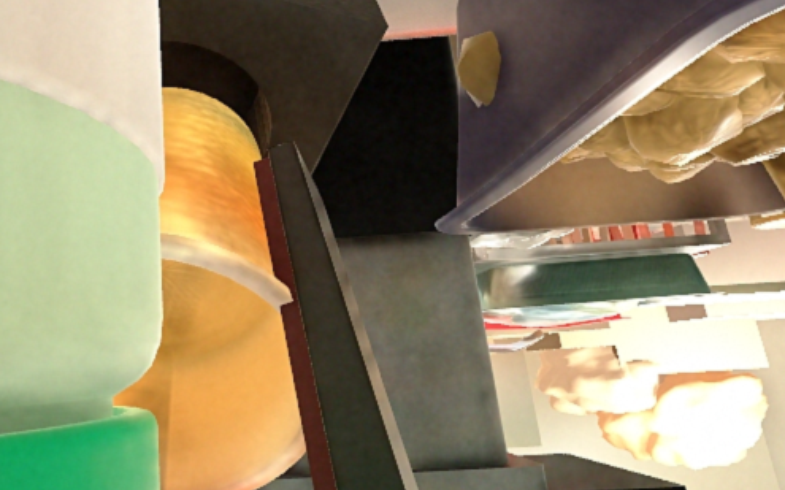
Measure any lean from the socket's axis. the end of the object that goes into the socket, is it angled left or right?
right

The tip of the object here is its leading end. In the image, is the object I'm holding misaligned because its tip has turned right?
Yes

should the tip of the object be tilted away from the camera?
no

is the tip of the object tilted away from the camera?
yes

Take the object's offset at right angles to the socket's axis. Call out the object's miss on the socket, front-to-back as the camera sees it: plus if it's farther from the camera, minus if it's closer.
+5 mm

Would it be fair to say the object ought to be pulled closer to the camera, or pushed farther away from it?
pulled

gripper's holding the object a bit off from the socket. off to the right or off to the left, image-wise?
to the right
